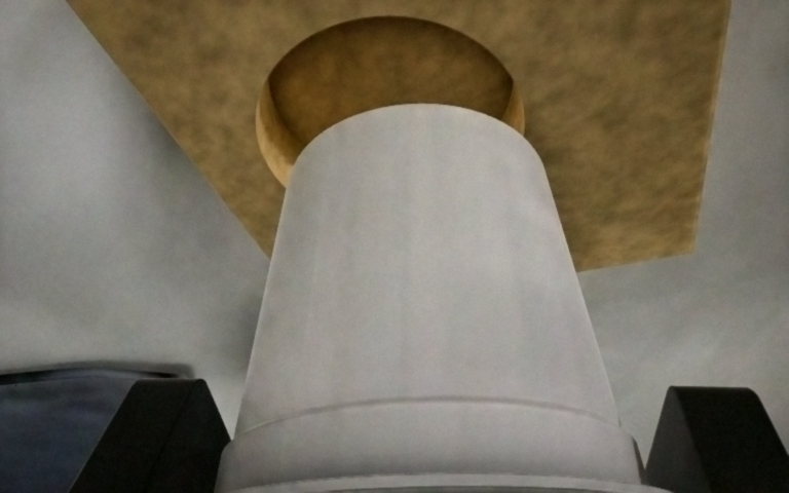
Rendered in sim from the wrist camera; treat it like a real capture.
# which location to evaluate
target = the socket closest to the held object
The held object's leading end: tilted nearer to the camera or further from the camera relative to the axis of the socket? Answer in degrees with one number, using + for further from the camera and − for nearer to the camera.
-6

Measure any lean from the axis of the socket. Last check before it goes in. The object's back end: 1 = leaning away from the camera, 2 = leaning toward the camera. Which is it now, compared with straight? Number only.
1

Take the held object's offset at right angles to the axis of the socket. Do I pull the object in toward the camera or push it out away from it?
Push it out away from the camera, 3.2 mm.

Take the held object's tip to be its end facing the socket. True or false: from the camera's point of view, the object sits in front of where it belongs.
True

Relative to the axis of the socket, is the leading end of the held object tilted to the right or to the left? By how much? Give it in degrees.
left, 1°

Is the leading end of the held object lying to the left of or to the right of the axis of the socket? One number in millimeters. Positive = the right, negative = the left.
4.0

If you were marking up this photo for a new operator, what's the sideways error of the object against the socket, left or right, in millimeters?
Right, 4.0 mm

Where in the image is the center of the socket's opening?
(390, 141)

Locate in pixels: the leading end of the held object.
(415, 195)

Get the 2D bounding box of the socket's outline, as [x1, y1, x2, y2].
[255, 15, 524, 228]

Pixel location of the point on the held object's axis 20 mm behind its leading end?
(420, 318)

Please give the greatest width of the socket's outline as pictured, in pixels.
268 px

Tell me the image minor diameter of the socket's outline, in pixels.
211 px

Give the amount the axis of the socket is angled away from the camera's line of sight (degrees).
40°

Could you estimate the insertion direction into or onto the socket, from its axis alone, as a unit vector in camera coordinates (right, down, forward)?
[0.00, -0.78, 0.63]

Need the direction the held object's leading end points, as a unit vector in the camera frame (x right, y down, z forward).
[-0.01, -0.83, 0.55]

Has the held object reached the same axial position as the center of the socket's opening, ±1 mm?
no

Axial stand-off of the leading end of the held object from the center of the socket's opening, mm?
15.9 mm

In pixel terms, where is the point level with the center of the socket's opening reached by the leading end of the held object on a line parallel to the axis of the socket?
(413, 125)
